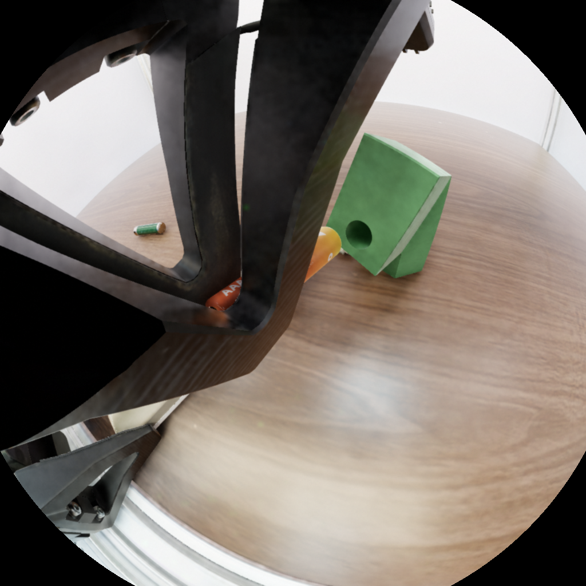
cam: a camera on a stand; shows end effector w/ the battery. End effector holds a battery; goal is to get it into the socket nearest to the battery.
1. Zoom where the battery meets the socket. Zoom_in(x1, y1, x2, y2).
zoom_in(300, 190, 400, 290)
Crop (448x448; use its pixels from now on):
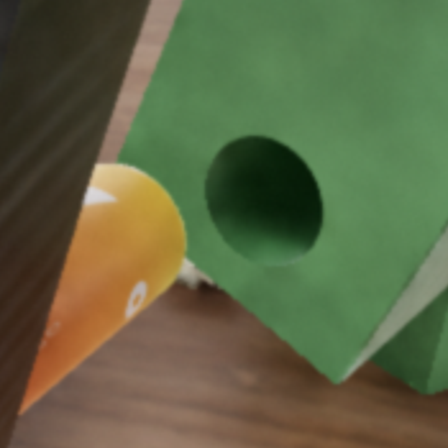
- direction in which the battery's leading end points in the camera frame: [0.60, -0.52, 0.61]

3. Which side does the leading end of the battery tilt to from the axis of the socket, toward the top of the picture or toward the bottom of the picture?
up

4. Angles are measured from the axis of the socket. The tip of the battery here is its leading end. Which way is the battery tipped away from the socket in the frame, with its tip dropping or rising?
rising

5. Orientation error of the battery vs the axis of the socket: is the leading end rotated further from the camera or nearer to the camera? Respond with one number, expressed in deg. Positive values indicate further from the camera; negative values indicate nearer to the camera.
+4.0
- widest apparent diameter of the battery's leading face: 144 px
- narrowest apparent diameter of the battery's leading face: 113 px
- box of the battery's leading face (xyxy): [64, 160, 189, 294]
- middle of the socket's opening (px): (262, 201)
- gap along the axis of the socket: 1.5 cm
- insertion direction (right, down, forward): [0.69, -0.44, 0.57]
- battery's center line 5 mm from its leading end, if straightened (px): (80, 250)
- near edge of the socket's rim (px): (314, 177)
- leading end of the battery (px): (124, 228)

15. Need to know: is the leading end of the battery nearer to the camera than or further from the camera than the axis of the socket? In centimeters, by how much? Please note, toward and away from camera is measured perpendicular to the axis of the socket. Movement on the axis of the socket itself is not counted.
further, 0.2 cm
